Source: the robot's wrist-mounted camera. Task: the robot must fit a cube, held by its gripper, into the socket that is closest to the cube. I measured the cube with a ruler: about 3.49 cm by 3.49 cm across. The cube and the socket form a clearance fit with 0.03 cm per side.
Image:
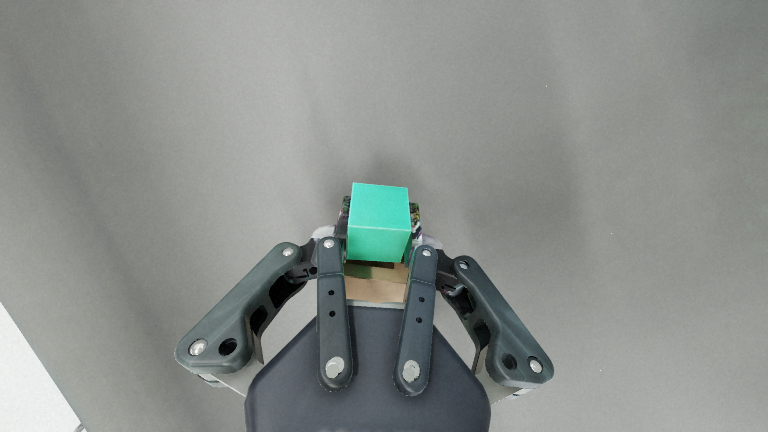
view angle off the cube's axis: 35.4 degrees
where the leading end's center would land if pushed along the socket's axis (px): (373, 243)
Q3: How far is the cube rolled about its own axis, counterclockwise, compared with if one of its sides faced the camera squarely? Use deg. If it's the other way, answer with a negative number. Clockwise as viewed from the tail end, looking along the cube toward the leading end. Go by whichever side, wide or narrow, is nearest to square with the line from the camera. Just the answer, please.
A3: 7.0
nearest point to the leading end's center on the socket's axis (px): (373, 241)
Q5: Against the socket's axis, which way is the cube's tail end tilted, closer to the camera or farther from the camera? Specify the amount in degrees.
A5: closer, 6.7 degrees
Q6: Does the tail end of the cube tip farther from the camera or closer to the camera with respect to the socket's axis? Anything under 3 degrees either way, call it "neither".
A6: closer
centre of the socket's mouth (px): (373, 245)
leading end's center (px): (374, 239)
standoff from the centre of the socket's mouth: 4.3 mm
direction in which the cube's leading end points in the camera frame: [-0.13, 0.64, 0.75]
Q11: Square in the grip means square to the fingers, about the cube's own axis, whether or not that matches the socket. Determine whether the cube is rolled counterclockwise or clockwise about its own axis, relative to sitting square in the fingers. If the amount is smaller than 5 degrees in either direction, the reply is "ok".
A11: ok
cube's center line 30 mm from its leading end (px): (379, 210)
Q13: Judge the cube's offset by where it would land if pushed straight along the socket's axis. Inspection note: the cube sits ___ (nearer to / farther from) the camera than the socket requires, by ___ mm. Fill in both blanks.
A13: Farther from, 2.1 mm
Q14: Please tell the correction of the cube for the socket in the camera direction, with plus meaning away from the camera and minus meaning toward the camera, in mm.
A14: -2.1 mm
